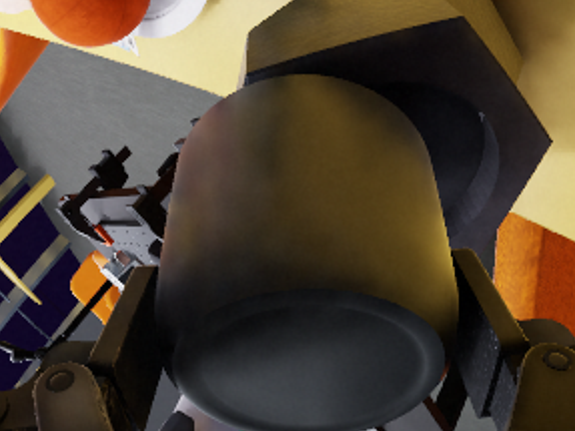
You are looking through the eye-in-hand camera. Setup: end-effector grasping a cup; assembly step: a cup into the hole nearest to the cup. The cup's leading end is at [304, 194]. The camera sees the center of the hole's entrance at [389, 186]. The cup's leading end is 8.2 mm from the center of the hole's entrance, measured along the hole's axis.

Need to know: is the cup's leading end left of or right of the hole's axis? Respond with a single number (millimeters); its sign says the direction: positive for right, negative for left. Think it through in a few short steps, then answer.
Leading end at [304, 194], hole at [389, 186]
Gap along the axis ≈ 8.2 mm
Pushed straight in, it lands at [302, 178]
Its miss has a component of 82.2 px left
Scale that way ≈ 2.99 px/mm
Offset = 82.2 / 2.99 = 27.5 mm
=> -27.5
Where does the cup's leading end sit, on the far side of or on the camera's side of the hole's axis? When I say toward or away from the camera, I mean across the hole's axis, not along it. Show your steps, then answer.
Leading end at [304, 194], hole at [389, 186]
Gap along the axis ≈ 8.2 mm
Pushed straight in, it lands at [302, 178]
Its miss has a component of 30.1 px towards the camera
Scale that way ≈ 2.3 px/mm
Offset = 30.1 / 2.3 = 13.1 mm
=> camera's side
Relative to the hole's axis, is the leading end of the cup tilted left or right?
right
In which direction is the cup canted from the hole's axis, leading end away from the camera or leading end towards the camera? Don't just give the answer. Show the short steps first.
Leading end at [304, 194]
50 mm back along its center line: [310, 316]
If it were straight, that would be at [325, 329]
The difference has a component of 14.8 px towards the camera
At about 2.43 px/mm, that's 14.8 / 2.43 = 6.1 mm
Its tail end leans asin(6.1 / 50) = 7° that way, so its leading end points away from the camera
=> away
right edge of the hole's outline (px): [500, 159]
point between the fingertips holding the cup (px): [307, 275]
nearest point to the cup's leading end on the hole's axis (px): [395, 202]
